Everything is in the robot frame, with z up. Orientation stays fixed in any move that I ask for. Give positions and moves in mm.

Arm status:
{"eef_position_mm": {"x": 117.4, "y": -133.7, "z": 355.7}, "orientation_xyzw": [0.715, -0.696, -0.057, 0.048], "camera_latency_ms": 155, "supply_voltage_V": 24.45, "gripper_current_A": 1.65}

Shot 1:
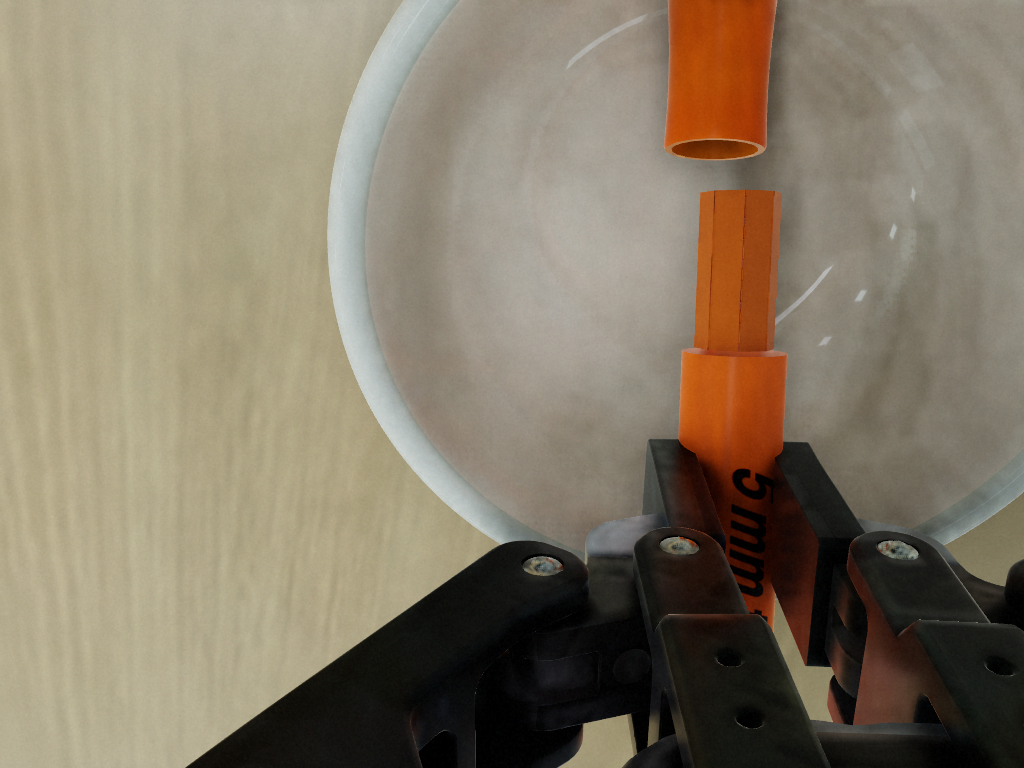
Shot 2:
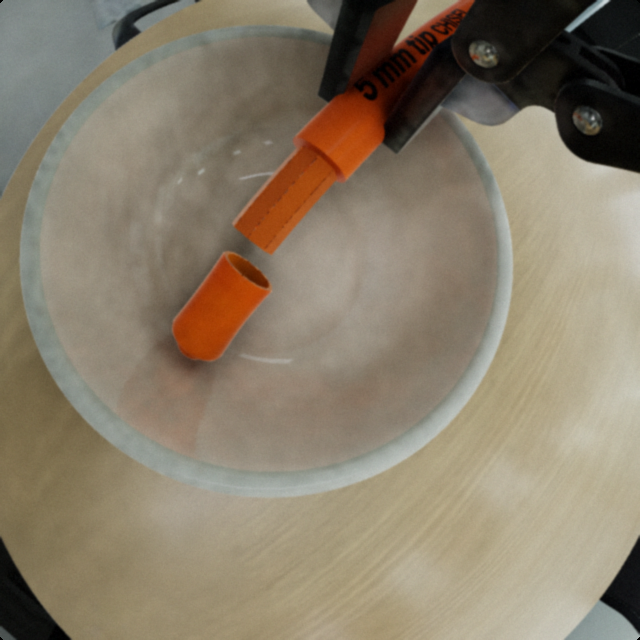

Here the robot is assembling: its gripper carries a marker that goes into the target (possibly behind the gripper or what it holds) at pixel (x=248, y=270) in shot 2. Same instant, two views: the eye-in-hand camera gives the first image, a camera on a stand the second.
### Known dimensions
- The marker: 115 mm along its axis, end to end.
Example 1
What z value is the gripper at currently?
355.7

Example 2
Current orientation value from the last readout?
[0.715, -0.696, -0.057, 0.048]
